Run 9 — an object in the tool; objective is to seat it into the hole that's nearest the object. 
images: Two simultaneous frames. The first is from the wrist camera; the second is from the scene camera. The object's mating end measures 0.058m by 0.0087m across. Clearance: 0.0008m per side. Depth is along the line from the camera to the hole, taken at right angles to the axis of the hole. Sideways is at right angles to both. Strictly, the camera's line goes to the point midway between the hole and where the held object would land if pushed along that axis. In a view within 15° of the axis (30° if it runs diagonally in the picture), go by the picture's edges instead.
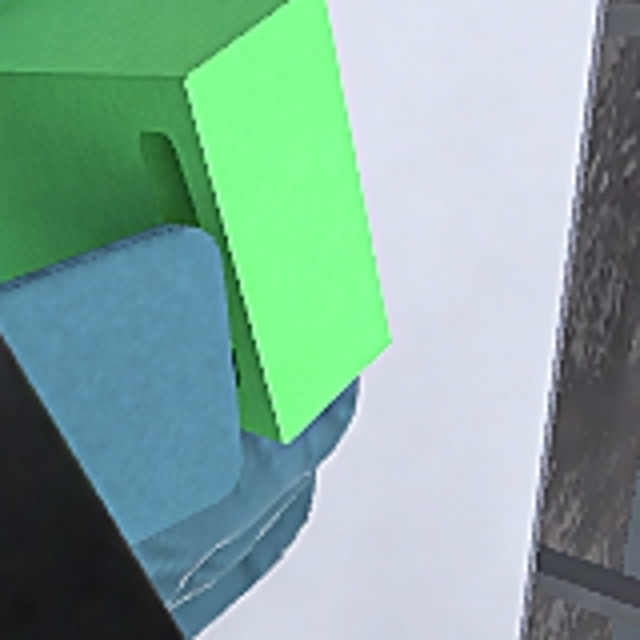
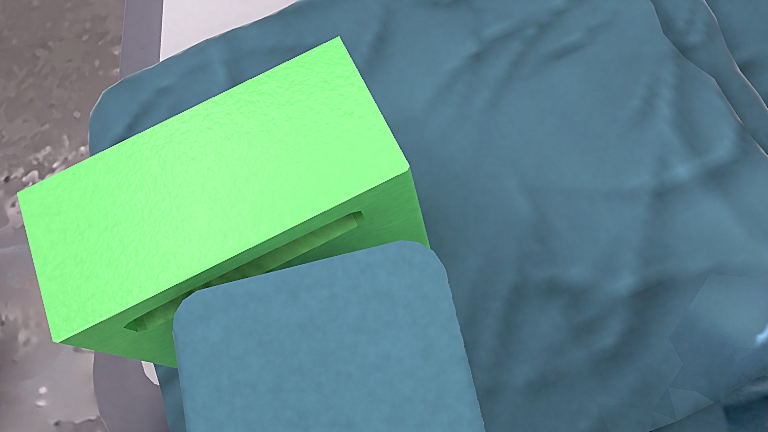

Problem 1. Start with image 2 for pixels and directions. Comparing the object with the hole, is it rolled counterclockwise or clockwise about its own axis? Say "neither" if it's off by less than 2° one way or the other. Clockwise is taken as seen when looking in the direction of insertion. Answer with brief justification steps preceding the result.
Across its leading end, its midline runs from (188, 295) to (419, 238)
Matched to the hole, that would run from (185, 295) to (420, 239)
So it's rolled about 3° counterclockwise
So: Counterclockwise

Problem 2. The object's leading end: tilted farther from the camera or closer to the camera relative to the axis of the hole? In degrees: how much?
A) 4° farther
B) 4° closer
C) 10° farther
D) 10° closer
D

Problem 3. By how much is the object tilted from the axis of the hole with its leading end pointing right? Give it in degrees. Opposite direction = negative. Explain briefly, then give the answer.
Leading end at (301, 267)
20 mm back along its center line: (320, 363)
If it were straight, that would be at (339, 355)
The difference has a component of 20.5 px left
At about 5.09 px/mm, that's 20.5 / 5.09 = 4.0 mm
Its tail end leans asin(4.0 / 20) = 12° that way, so its leading end points right
So: 12

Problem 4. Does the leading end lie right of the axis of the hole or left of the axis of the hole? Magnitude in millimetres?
11.2 mm right

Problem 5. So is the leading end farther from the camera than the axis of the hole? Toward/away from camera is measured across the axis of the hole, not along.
No
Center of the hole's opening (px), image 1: (193, 266)
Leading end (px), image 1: (221, 357)
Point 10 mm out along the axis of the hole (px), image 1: (160, 294)
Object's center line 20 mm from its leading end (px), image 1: (139, 392)
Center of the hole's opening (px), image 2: (247, 271)
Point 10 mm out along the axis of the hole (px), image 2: (262, 310)
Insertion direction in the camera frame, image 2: [-0.42, -0.83, 0.36]
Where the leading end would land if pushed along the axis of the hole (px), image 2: (286, 231)
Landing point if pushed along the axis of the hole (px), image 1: (249, 331)
